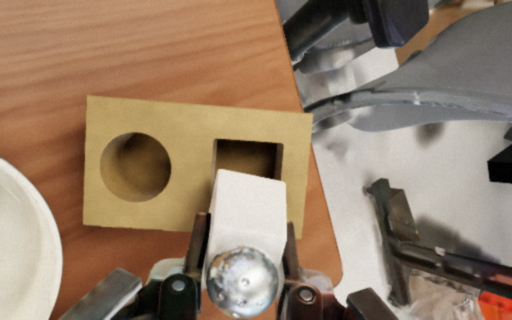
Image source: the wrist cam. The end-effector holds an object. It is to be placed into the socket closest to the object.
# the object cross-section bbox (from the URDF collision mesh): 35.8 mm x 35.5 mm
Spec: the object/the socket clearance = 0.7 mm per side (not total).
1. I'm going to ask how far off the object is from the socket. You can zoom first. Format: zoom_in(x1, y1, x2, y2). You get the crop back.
zoom_in(130, 90, 360, 320)
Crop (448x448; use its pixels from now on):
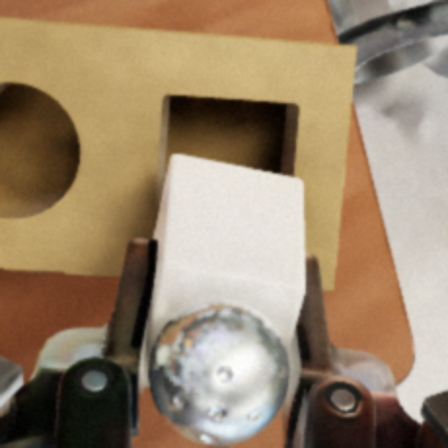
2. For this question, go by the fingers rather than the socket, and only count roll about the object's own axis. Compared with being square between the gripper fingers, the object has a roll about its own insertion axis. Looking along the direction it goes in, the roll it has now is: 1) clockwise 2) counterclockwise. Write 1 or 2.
1
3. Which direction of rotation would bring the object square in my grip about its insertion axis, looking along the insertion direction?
Counterclockwise
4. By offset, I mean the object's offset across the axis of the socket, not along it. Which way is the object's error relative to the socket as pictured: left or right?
Left
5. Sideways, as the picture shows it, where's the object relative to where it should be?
Too far left
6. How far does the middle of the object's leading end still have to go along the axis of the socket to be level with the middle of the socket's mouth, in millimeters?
Hard to tell when looking along the axis: roughly 0 to 21 mm. A look from the side would help.
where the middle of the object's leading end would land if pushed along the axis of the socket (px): (223, 223)
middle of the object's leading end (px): (223, 225)
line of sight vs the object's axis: 23°
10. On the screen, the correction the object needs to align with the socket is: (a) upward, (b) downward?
(a) upward
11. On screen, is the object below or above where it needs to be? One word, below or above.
below
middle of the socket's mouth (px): (226, 166)
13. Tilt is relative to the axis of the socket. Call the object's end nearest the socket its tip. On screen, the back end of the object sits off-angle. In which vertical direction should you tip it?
Up
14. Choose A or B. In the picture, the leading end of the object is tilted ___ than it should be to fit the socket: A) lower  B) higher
B
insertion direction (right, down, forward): [-0.04, -0.11, 0.99]
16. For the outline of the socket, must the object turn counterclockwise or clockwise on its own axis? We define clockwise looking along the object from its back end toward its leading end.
counterclockwise
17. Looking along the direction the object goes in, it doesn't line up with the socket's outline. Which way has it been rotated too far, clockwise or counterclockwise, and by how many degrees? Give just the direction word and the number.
clockwise 8
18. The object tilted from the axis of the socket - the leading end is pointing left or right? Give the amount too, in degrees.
right, 1°
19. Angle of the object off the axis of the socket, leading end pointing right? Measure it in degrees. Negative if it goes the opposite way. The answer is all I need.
1
